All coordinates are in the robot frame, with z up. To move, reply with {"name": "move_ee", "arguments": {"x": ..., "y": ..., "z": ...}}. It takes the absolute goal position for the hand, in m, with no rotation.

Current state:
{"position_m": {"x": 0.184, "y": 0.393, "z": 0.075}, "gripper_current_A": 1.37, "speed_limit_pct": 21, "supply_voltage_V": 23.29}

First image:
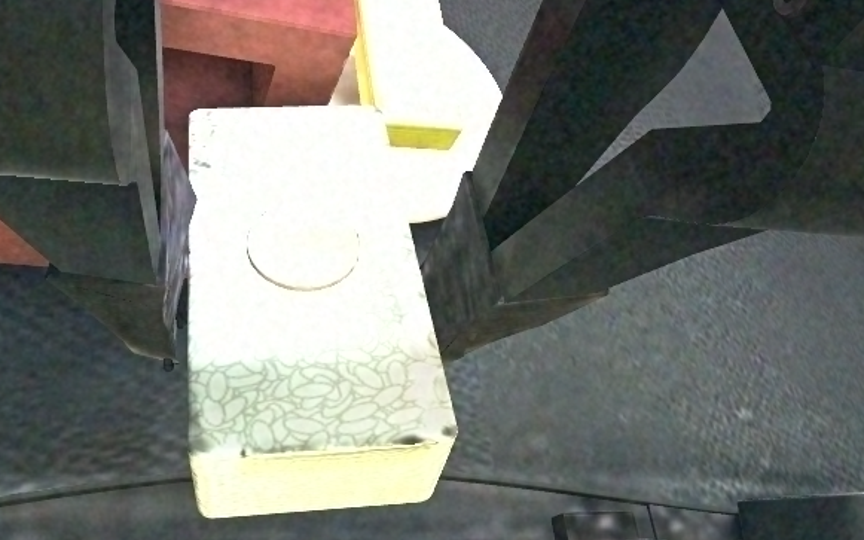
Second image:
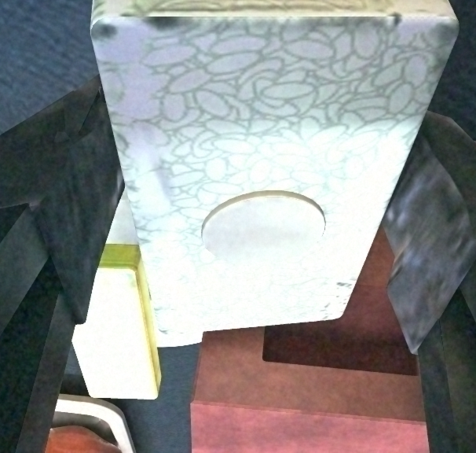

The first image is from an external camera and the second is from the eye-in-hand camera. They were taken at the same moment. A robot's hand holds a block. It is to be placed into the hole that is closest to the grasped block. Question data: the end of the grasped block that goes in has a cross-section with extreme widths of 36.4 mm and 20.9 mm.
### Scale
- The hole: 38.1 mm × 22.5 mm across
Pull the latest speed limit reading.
21%
